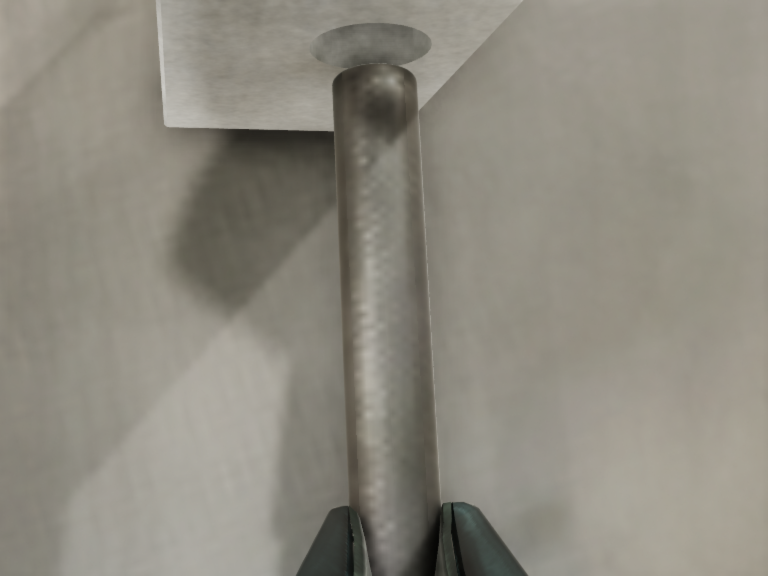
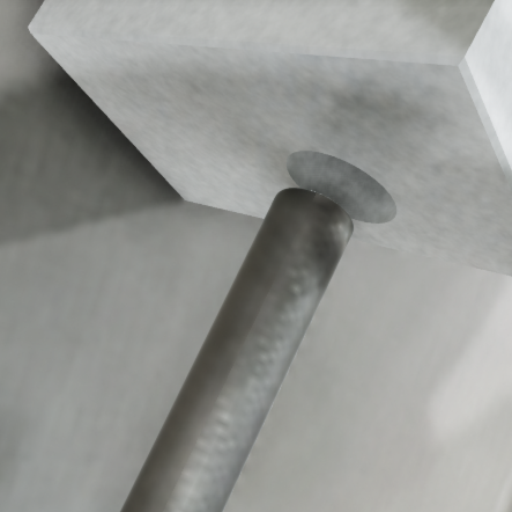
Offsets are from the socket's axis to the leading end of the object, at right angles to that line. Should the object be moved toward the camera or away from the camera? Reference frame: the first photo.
toward the camera
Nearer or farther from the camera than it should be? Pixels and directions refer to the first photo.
farther
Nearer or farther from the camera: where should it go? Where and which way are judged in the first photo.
nearer
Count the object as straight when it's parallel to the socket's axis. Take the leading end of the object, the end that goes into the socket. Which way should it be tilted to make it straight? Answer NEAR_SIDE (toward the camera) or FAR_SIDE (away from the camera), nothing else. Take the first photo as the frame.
NEAR_SIDE
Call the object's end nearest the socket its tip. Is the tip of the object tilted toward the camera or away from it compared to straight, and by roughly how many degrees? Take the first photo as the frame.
Away from the camera, 5°
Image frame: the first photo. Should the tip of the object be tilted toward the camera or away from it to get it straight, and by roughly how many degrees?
Toward the camera, 5°
